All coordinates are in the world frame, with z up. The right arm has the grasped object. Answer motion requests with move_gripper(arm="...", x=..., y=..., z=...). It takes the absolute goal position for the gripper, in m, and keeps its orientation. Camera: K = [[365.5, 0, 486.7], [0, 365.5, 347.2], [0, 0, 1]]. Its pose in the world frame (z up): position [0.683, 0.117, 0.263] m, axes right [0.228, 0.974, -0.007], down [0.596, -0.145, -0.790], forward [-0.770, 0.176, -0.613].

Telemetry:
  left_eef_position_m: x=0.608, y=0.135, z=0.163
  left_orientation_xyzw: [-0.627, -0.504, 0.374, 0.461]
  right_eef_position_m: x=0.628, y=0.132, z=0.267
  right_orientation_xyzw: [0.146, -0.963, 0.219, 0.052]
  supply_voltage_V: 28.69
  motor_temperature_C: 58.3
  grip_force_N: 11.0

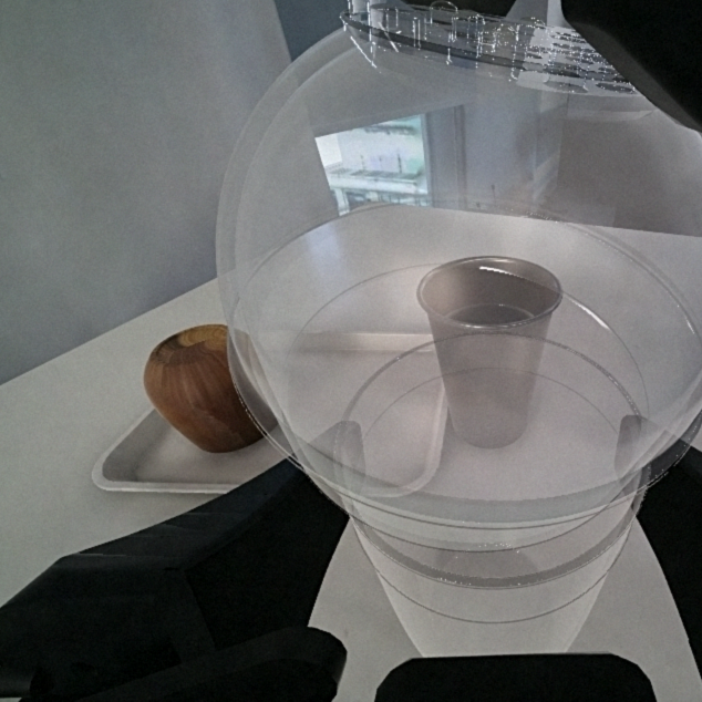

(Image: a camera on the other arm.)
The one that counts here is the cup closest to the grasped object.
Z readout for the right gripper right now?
0.267 m
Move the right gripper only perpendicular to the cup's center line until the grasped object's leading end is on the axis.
move_gripper(arm="right", x=0.624, y=0.137, z=0.267)
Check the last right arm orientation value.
[0.146, -0.963, 0.219, 0.052]
